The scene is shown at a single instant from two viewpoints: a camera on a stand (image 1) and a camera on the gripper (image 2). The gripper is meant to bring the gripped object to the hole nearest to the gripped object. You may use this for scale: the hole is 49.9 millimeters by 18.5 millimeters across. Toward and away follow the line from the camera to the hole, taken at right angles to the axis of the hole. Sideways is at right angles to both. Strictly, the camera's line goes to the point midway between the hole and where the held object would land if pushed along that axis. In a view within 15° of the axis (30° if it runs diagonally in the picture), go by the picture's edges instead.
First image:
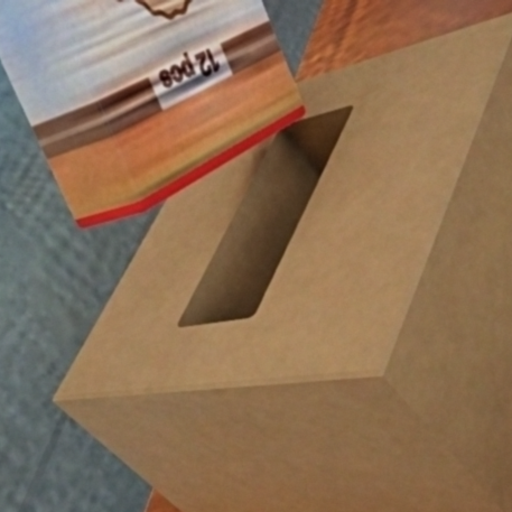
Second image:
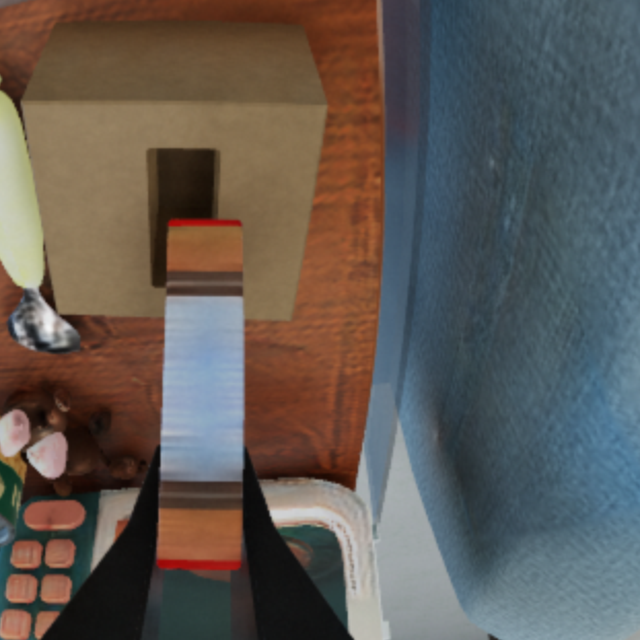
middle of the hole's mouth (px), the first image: (268, 211)
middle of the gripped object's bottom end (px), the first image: (200, 169)
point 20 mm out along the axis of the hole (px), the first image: (199, 132)
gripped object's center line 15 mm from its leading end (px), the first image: (165, 88)
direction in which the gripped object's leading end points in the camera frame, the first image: [0.38, 0.90, 0.23]
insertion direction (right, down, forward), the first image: [0.58, 0.64, 0.50]
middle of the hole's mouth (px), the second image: (183, 224)
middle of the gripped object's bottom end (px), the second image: (204, 257)
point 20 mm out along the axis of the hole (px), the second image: (181, 277)
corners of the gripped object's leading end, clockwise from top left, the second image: (168, 217), (242, 217), (233, 288), (175, 287)
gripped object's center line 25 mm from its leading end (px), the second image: (203, 352)
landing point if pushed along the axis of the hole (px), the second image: (204, 224)
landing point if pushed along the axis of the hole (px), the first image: (244, 218)
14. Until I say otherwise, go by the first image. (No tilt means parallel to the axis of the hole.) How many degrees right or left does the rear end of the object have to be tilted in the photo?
18° left.
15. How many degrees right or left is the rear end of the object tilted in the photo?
18° right.
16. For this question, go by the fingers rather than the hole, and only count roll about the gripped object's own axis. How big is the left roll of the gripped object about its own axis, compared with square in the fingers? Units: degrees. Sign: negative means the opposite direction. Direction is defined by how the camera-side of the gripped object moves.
-1
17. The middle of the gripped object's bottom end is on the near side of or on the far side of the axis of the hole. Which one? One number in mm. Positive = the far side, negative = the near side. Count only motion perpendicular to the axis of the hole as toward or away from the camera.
4
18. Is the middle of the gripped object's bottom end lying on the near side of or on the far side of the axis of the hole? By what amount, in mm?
far side, 4 mm
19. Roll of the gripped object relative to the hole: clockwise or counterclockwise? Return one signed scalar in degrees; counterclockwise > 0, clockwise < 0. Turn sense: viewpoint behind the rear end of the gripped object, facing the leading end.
1
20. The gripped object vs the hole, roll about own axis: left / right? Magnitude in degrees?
right, 1°
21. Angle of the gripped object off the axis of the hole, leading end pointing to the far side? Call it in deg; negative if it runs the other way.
-17
